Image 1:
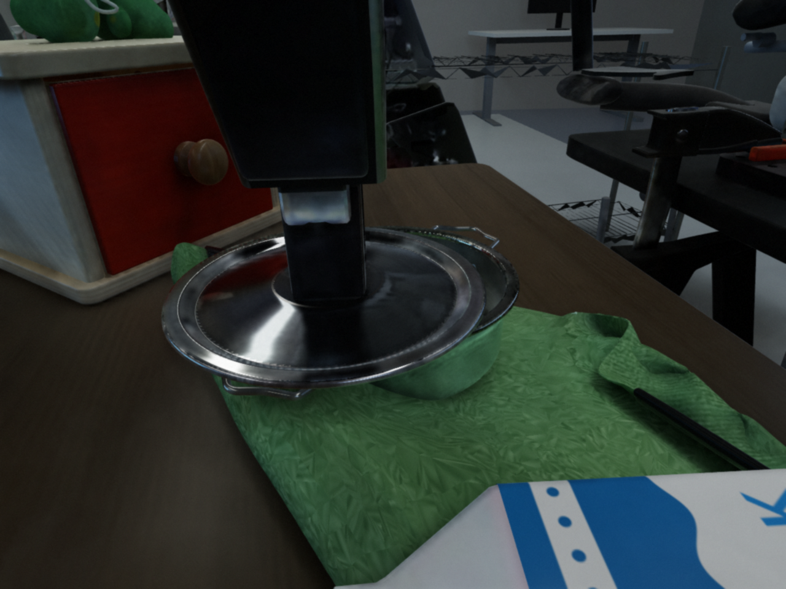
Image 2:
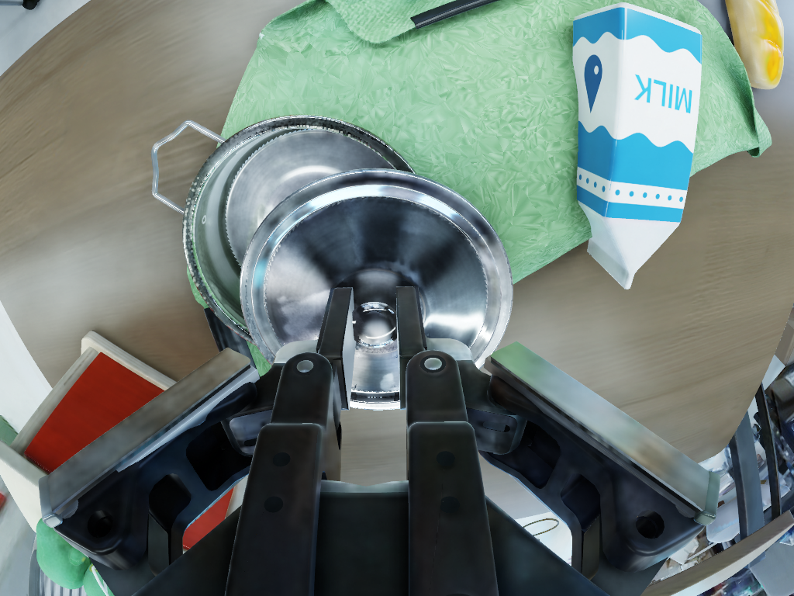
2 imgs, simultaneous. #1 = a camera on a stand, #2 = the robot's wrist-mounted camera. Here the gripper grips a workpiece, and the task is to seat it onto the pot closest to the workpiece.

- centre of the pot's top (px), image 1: (385, 272)
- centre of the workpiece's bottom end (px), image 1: (328, 291)
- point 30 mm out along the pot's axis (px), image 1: (383, 194)
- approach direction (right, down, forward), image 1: [0.02, 0.88, 0.48]
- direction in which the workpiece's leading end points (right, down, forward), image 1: [0.01, 0.87, 0.49]
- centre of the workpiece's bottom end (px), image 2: (375, 308)
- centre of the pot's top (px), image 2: (302, 254)
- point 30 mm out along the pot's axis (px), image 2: (281, 295)
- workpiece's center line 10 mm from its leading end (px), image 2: (374, 323)
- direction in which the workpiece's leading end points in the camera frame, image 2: [-0.02, -0.49, 0.87]
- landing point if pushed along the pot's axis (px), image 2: (376, 298)
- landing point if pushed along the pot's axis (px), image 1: (330, 309)
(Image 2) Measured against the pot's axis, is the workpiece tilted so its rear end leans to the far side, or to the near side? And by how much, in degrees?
near side, 1°
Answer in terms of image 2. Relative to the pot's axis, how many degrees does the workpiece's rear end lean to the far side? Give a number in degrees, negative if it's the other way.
-1
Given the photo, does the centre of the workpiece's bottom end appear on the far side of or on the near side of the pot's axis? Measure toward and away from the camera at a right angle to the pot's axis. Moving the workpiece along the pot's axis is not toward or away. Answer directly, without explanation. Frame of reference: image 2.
far side
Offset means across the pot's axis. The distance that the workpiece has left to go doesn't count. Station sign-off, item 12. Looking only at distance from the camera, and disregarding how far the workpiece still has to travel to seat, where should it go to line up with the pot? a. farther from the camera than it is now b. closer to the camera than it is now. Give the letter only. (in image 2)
b
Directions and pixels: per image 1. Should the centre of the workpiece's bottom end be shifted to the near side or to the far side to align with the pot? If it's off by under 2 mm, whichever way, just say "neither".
far side
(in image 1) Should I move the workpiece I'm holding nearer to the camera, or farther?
I should move it farther.
